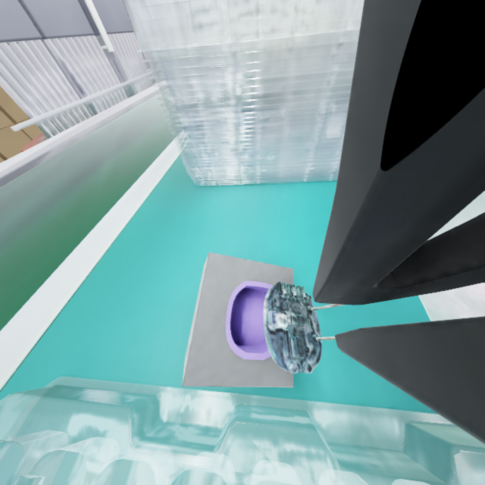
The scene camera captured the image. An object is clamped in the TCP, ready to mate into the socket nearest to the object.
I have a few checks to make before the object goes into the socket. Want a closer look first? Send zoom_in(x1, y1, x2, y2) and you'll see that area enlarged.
zoom_in(200, 180, 420, 400)
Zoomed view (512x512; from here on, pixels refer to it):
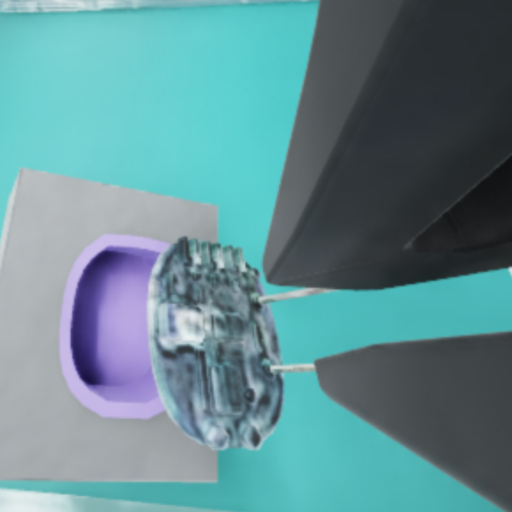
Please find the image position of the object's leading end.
[214, 331]
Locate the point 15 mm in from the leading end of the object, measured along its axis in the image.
[311, 316]
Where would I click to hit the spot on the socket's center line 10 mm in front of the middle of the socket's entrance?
[152, 323]
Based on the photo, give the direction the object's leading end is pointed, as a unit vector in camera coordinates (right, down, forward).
[-0.43, 0.48, 0.76]
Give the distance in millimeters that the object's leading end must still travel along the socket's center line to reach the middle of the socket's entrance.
29.3 mm
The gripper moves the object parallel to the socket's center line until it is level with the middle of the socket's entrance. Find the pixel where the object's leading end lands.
[133, 314]
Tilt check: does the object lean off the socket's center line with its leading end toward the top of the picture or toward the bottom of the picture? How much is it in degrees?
13° down
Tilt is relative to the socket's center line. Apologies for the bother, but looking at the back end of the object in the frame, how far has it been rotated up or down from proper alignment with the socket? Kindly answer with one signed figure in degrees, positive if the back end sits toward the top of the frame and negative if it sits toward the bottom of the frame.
+13°
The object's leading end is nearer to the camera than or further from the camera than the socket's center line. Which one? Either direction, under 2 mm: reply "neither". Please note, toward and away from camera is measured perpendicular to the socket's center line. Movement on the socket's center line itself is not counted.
neither
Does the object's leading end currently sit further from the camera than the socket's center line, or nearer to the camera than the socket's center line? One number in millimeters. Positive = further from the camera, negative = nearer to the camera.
0.0
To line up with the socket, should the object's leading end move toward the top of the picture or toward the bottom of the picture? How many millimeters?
0.9 mm down
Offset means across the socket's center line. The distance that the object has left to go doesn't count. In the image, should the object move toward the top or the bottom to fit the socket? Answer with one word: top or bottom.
bottom
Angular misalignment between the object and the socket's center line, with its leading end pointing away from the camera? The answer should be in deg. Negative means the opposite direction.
-7
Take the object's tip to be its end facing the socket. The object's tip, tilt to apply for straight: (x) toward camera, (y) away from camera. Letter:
y
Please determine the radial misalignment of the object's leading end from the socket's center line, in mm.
0.9
